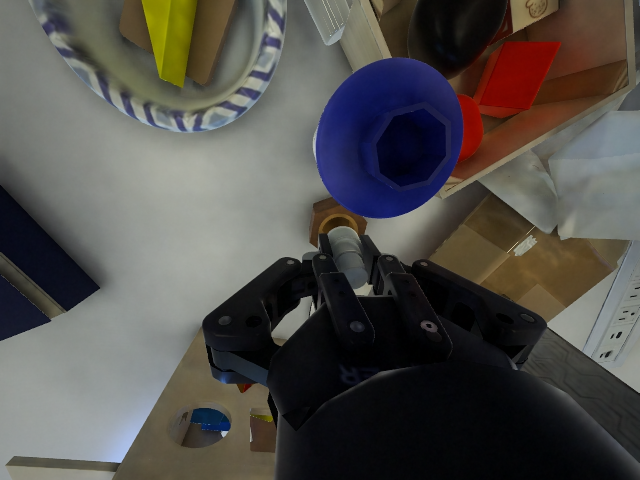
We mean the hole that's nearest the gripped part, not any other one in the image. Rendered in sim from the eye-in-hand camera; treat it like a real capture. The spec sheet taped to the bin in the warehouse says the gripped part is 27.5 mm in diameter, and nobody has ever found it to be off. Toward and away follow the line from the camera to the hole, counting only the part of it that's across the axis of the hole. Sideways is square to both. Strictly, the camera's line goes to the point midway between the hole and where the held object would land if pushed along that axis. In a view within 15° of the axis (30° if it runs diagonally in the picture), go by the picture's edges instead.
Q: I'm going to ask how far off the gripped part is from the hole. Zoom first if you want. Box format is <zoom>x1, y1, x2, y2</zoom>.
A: <zoom>290, 190, 400, 300</zoom>
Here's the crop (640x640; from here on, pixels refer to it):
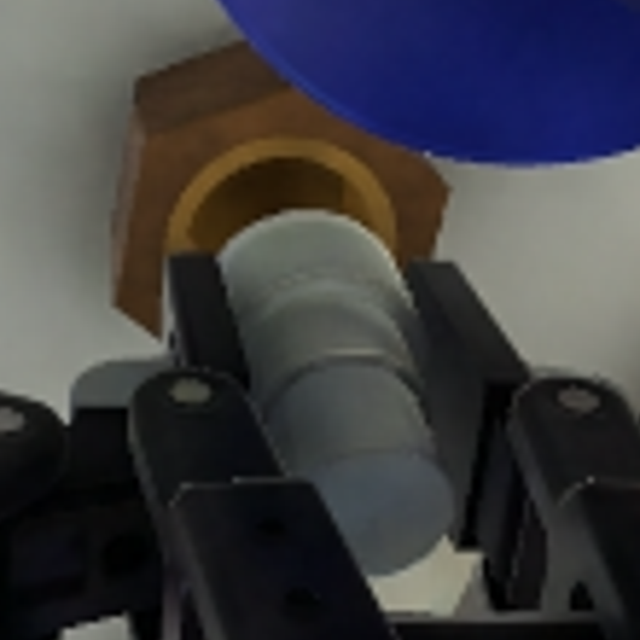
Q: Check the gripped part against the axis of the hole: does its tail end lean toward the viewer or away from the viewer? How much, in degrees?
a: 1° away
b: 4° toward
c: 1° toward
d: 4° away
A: d
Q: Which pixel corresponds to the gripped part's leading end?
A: (299, 303)
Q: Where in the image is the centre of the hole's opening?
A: (280, 250)
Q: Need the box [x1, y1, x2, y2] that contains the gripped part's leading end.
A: [198, 209, 400, 390]
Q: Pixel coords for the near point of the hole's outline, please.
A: (249, 163)
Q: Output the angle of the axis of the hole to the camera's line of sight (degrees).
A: 23°
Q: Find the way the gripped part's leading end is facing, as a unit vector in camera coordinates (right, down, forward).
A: [-0.07, -0.45, 0.89]
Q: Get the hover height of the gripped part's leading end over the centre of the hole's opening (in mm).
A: 20.8 mm
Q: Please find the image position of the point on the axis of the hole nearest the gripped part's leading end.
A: (301, 306)
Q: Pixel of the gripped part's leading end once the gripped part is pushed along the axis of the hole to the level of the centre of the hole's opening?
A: (279, 247)
